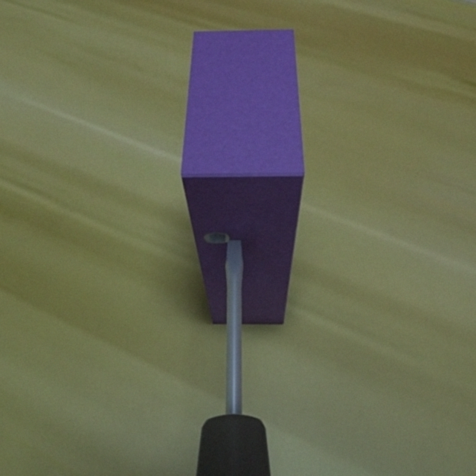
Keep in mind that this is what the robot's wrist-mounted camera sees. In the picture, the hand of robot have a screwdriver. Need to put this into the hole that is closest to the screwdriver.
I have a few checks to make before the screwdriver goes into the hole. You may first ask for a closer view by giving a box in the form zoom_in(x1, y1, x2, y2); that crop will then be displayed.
zoom_in(130, 200, 300, 370)
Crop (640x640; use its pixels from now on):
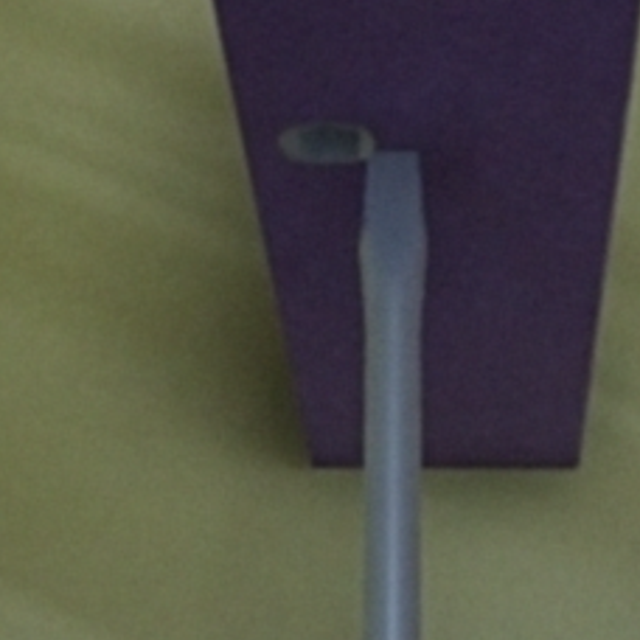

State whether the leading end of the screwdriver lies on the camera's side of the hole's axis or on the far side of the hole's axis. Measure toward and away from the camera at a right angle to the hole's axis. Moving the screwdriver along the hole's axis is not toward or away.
Camera's side

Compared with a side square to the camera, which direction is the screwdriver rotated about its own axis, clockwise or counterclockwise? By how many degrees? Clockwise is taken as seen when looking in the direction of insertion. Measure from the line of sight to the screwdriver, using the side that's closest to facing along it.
Counterclockwise, 3°

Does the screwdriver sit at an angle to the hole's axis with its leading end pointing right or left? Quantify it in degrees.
0°

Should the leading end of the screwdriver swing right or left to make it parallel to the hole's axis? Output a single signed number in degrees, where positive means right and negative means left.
0

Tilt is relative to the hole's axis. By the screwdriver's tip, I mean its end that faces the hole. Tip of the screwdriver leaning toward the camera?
No

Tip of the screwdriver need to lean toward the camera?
Yes

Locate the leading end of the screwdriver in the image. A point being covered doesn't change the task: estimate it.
(393, 154)

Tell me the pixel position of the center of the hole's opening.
(326, 143)

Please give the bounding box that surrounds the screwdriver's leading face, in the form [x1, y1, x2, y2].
[367, 149, 420, 159]

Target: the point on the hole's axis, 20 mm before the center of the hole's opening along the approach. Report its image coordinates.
(316, 407)

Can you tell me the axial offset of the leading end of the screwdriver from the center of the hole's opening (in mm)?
2.3 mm

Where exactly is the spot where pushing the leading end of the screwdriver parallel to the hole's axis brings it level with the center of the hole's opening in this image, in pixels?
(394, 125)

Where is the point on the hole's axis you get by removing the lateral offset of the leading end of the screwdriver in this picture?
(325, 172)

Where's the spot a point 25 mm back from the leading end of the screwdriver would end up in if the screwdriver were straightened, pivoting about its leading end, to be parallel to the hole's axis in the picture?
(387, 503)
